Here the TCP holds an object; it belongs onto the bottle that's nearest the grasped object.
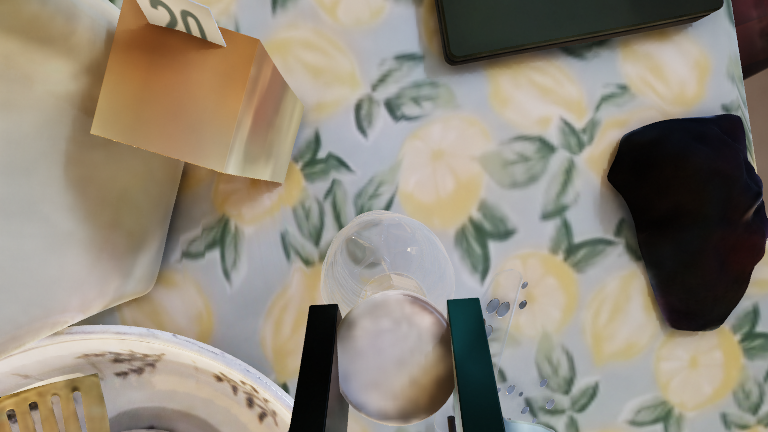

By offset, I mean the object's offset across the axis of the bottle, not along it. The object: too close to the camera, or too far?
Too close

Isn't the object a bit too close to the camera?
Yes

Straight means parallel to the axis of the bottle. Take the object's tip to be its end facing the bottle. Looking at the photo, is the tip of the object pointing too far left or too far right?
It's pointing too far right.

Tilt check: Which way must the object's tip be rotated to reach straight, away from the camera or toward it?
The tip must be rotated 11° toward the camera.

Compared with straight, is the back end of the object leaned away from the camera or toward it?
Toward the camera

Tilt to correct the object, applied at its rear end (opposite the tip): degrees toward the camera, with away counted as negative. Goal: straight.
-11°

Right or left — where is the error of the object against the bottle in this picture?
Left

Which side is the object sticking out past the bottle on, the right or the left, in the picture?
left

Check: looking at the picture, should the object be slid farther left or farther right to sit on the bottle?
Farther right
